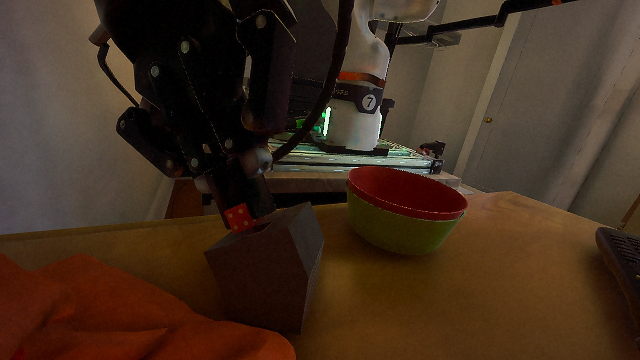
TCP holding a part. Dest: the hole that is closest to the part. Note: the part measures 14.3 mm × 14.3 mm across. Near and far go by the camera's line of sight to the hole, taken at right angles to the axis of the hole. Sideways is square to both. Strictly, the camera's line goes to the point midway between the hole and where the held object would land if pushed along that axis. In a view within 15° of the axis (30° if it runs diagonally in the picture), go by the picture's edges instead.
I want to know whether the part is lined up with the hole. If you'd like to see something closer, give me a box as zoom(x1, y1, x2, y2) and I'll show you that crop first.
zoom(220, 170, 320, 270)
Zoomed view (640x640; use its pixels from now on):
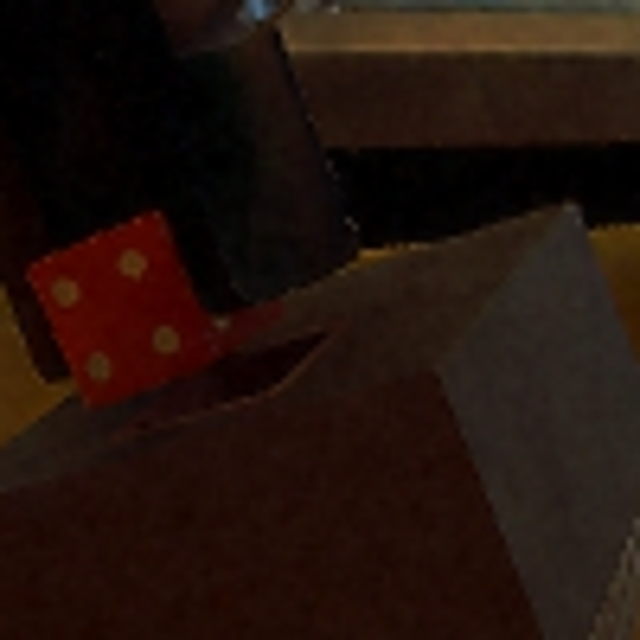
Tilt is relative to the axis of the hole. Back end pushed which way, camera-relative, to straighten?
Toward the camera.
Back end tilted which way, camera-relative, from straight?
Away from the camera.
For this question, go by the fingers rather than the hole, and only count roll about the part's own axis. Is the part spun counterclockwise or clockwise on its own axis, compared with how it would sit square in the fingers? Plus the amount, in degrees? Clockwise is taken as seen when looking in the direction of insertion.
counterclockwise, 4 deg
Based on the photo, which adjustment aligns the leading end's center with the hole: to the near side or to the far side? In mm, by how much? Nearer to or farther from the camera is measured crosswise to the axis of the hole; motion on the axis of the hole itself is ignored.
Hard to tell from this view: probably between 8 mm to the near side and 4 mm to the far side. I'd look again from closer, or from another side.
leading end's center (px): (192, 362)
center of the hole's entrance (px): (237, 376)
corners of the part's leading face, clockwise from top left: (86, 414), (170, 362), (290, 315), (217, 363)
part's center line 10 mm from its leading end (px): (149, 264)
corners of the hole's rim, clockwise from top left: (128, 432), (208, 365), (338, 325), (271, 390)
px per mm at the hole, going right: 11.4
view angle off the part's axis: 85 deg
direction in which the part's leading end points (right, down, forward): [0.39, 0.92, 0.03]
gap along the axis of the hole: 3 mm
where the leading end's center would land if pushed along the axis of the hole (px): (203, 388)
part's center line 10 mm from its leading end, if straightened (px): (150, 264)
